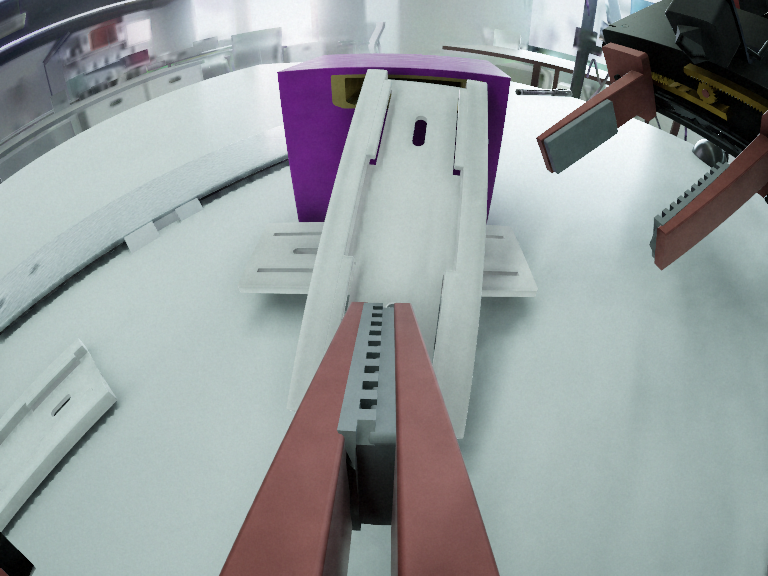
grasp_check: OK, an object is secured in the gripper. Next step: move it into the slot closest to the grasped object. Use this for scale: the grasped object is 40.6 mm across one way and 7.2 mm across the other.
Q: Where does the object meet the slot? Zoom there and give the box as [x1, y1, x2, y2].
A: [230, 0, 670, 440]
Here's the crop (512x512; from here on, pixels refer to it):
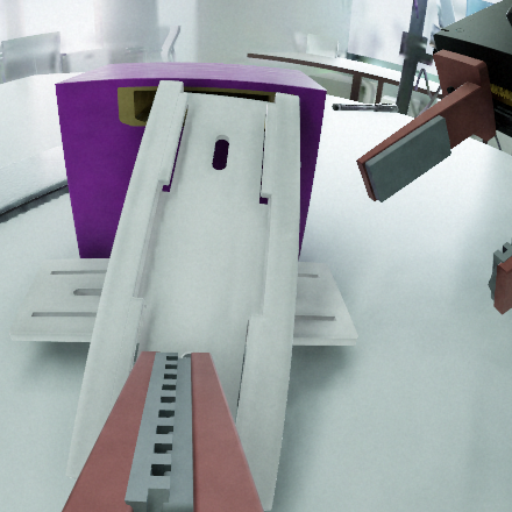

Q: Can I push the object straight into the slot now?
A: No. Tilt the object's tail end 2° to the right and 31° toward the top of the picture, pivoting on its leading end. Twist it 3° anticlockwise, as seen from its tail end. Move the object 7 mm to the left and 6 mm toward the bottom of the picture. Then push it straight in.

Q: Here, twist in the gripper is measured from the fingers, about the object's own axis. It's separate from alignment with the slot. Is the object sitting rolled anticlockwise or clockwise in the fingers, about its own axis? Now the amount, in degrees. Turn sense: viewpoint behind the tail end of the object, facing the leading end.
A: 2° anticlockwise
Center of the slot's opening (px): x=204, y=107
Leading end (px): x=229, y=93
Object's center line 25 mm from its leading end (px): x=220, y=153
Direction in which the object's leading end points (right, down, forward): [0.16, -0.95, 0.25]
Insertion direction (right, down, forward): [0.14, -0.69, 0.71]

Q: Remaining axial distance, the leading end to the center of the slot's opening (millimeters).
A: Unclear when looking along the axis: roughly 0 to 11 mm. A look from the side would help.
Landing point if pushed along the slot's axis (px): x=229, y=91
